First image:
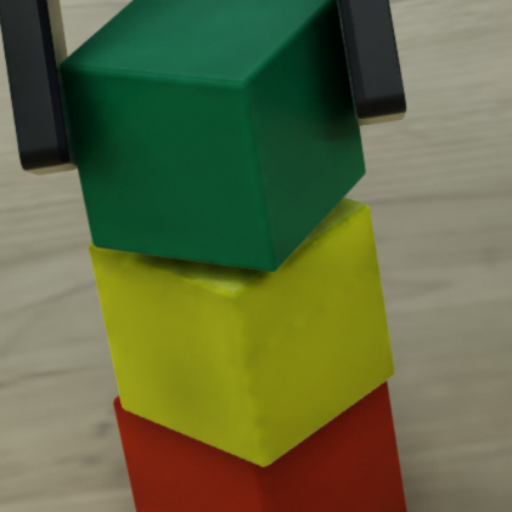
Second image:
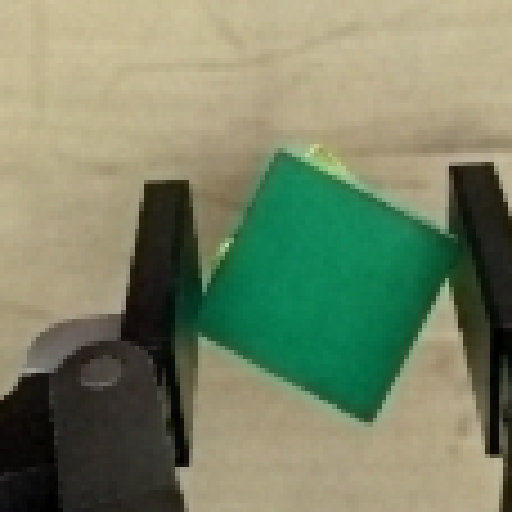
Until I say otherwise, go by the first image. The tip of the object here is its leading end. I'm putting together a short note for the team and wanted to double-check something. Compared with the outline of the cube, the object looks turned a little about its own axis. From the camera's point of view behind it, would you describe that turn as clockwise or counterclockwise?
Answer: Counterclockwise

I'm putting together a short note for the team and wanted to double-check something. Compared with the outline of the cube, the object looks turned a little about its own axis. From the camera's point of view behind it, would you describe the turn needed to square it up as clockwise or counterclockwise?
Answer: Clockwise

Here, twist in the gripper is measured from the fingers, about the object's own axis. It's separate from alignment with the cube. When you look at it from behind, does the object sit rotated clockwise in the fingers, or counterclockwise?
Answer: clockwise

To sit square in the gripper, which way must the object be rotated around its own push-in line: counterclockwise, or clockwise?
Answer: It must be rotated counterclockwise, by 30.5 degrees.

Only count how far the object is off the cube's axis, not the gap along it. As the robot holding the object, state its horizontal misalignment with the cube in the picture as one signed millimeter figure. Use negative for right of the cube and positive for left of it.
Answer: -0.7 mm

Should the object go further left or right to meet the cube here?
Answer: left

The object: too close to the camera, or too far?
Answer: Too close
